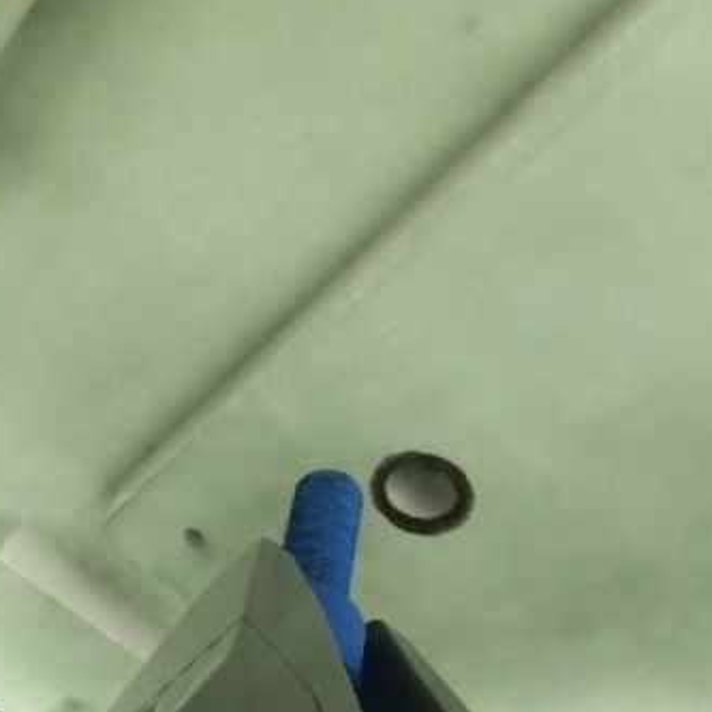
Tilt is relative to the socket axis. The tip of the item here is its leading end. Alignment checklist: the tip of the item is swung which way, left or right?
left
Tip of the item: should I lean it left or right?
Right.
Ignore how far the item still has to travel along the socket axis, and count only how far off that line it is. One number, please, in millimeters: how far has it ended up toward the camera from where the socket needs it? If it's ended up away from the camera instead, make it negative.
+2.5 mm
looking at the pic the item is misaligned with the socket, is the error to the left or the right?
to the left
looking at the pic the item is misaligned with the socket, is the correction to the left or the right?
to the right
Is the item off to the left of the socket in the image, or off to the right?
It's off to the left.
